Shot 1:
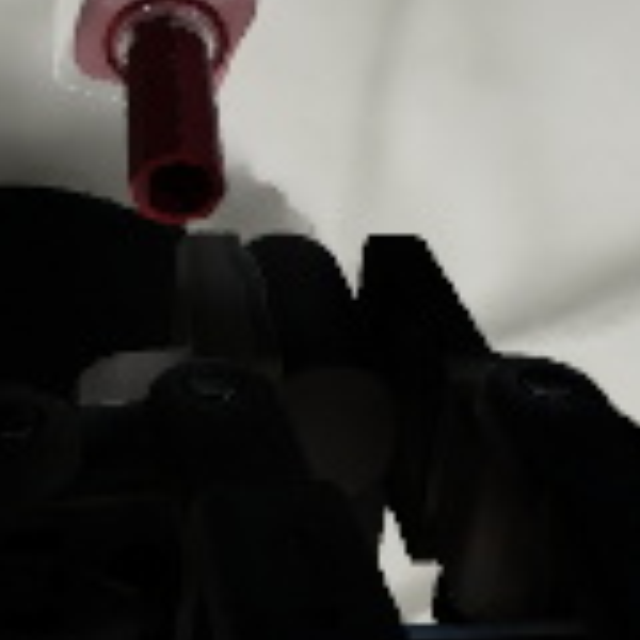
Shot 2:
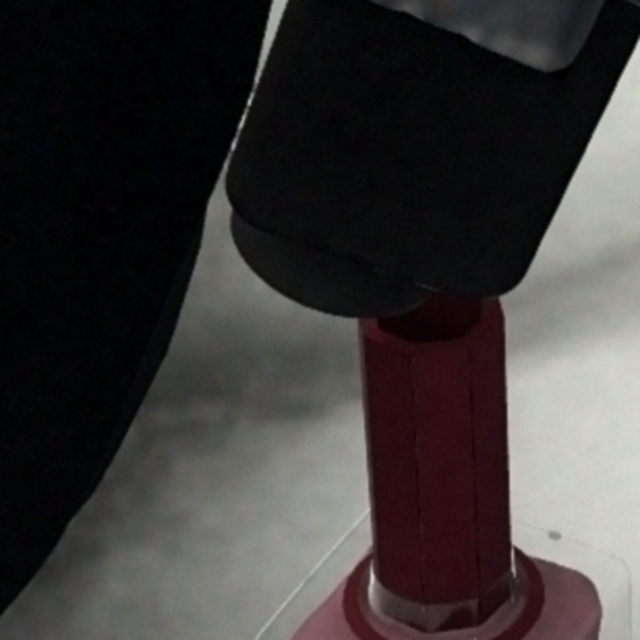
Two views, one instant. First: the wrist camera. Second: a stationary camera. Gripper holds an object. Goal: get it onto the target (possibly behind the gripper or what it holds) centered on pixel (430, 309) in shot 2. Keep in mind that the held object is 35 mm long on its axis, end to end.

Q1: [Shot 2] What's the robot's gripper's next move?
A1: Swing the object's tail end 19° left and 7° away from the camera, pivoting on its leading end. Move the object 7.3 mm right and 10.6 mm away from the camera. Then push it straight on.
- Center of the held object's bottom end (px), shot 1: (278, 293)
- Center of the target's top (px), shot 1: (178, 189)
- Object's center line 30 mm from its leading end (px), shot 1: (319, 413)
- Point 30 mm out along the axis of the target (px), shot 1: (190, 363)
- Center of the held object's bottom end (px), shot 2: (335, 245)
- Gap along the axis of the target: 14.4 mm
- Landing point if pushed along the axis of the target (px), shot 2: (346, 393)
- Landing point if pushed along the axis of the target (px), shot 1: (268, 215)
